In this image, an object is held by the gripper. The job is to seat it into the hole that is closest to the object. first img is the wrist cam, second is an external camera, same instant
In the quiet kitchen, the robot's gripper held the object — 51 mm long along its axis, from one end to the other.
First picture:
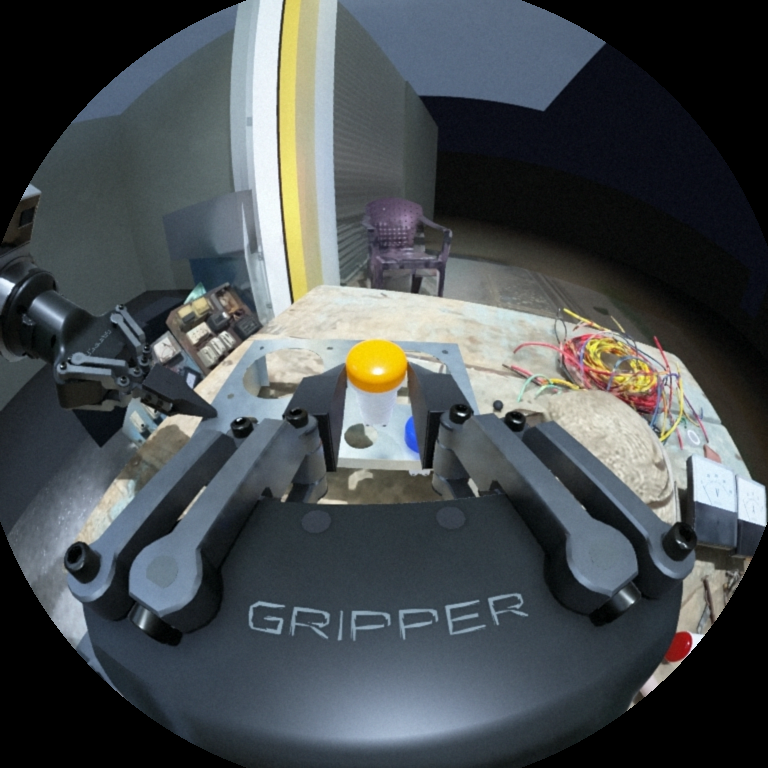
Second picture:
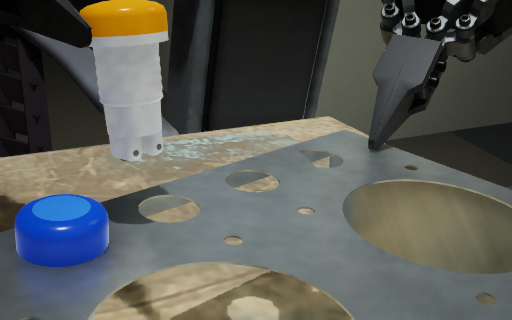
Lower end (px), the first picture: x=376, y=419
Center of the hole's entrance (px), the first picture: x=360, y=435
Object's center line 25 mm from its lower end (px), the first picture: x=376, y=391
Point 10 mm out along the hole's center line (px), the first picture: x=360, y=425
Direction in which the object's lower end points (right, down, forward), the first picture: [-0.02, 0.66, 0.76]
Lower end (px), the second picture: x=137, y=156
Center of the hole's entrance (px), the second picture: x=169, y=208
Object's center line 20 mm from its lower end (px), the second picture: x=131, y=97
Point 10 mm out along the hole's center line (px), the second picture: x=170, y=182
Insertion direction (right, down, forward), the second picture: [-0.07, 0.92, 0.38]
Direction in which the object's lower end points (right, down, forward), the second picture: [0.05, 0.96, 0.28]
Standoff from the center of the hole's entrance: 20.2 mm
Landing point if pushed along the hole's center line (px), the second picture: x=137, y=210
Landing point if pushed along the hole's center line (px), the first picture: x=376, y=442
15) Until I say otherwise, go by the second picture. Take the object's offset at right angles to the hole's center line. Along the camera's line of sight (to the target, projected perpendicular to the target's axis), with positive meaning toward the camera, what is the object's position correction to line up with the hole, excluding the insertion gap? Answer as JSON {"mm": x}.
{"mm": -2.3}
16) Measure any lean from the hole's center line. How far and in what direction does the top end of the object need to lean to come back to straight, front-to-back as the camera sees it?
7° toward the camera
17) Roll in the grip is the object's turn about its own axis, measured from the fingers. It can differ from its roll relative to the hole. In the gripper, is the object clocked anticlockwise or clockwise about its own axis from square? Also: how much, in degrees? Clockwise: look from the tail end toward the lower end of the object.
3° clockwise
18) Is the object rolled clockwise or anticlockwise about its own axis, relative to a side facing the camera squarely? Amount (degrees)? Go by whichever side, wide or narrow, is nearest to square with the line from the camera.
34° anticlockwise
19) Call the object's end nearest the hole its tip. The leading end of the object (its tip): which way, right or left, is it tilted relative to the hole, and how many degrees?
Right, 6°
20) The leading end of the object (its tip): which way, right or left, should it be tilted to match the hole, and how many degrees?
Left, 6°
